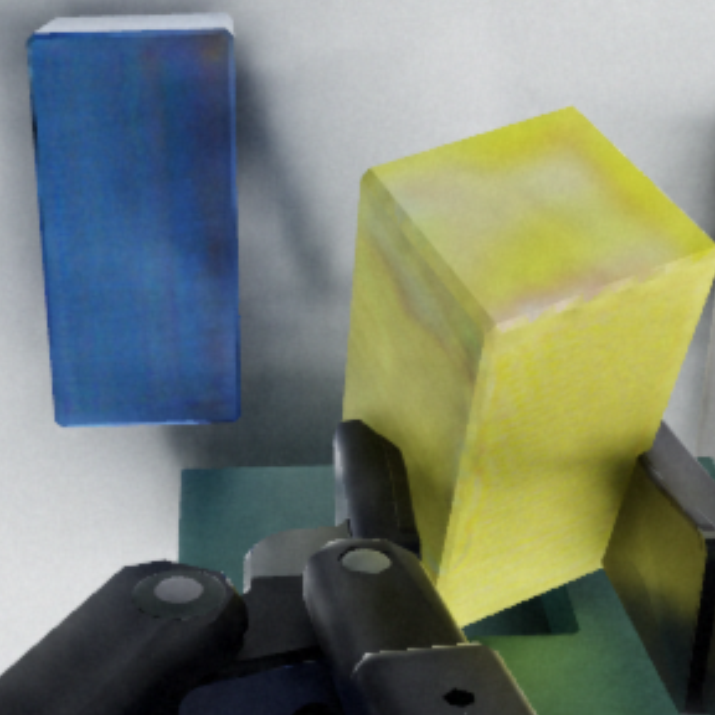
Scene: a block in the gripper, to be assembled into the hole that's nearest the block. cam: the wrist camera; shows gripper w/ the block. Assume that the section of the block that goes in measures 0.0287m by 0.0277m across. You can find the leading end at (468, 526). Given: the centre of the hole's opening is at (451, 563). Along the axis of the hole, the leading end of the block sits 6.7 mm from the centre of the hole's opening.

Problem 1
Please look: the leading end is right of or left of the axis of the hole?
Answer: right
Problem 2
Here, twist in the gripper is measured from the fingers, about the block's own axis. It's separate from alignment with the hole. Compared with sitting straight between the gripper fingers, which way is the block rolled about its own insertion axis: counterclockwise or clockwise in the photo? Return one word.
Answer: counterclockwise
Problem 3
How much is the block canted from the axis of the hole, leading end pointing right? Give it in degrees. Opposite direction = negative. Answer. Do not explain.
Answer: -3
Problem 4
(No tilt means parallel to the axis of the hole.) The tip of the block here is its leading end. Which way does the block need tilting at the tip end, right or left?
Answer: Right
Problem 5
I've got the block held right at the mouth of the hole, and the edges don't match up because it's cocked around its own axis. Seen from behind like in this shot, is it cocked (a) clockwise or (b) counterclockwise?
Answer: b
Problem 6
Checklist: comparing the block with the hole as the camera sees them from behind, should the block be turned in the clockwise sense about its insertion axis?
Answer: Yes
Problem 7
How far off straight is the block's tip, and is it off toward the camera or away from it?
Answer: 15°, away from the camera
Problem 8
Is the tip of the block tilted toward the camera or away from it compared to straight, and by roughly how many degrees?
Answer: Away from the camera, 15°
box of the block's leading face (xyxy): [334, 424, 610, 643]
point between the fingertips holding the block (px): (493, 481)
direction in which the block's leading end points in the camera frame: [0.01, 0.66, 0.75]
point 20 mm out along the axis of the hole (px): (462, 452)
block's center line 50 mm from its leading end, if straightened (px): (503, 205)
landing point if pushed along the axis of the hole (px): (465, 562)
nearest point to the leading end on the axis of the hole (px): (455, 527)
